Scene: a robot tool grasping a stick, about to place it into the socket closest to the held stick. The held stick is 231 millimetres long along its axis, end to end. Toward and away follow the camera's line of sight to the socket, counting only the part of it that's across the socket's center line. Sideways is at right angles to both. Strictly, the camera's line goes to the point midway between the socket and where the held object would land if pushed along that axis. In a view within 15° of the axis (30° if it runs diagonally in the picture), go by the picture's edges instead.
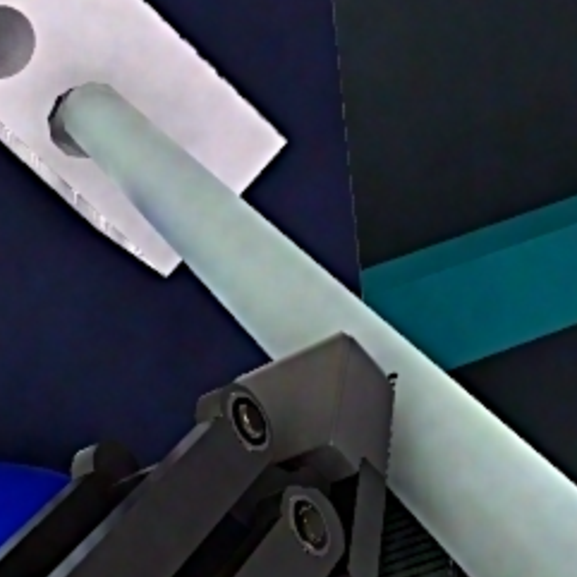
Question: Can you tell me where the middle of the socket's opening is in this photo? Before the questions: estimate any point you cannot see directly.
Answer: (83,121)
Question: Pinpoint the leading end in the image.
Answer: (93,113)
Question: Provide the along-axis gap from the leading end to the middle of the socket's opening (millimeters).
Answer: 6.7 mm
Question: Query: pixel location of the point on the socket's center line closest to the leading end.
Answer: (93,126)
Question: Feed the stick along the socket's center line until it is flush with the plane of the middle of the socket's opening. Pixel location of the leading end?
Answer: (83,108)
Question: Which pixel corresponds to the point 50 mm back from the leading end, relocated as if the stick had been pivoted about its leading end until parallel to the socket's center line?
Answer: (185,156)
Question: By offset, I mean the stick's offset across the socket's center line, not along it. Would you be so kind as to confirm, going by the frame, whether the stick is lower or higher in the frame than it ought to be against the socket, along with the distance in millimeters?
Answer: Higher, 2.3 mm
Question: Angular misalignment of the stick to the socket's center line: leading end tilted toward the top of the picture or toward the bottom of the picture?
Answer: Up
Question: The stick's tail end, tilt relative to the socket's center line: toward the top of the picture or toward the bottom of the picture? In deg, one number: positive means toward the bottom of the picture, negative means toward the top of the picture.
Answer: +6
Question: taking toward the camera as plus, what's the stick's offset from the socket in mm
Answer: +1.4 mm
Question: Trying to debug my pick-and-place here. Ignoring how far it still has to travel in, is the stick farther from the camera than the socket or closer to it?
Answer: Closer
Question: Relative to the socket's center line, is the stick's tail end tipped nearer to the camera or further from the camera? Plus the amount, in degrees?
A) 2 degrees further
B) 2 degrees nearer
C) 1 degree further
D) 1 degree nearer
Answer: B
